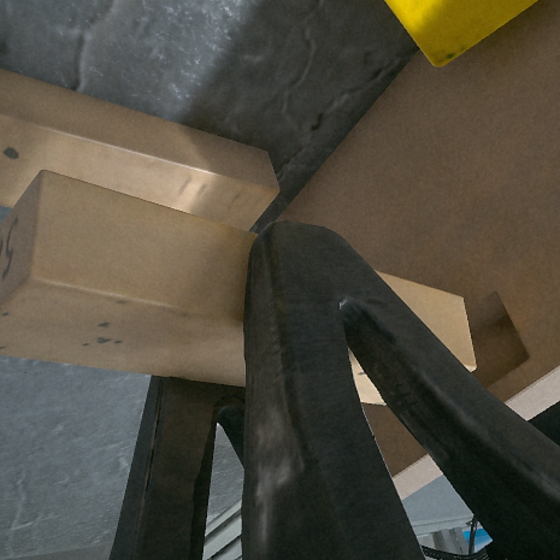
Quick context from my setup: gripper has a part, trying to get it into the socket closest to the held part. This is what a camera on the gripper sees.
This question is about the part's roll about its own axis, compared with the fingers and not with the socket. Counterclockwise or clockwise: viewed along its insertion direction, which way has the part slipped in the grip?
It has slipped clockwise in the grip.
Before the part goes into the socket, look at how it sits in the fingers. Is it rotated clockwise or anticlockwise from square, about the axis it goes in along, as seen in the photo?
It's rotated clockwise from square.
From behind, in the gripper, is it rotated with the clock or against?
with
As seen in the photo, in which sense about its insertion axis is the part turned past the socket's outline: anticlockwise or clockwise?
clockwise
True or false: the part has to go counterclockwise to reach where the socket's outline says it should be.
True.
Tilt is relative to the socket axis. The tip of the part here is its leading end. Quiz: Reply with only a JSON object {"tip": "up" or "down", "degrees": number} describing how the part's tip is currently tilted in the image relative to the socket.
{"tip": "down", "degrees": 4.8}
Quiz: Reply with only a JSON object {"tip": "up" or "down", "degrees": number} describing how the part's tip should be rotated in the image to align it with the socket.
{"tip": "up", "degrees": 4.8}
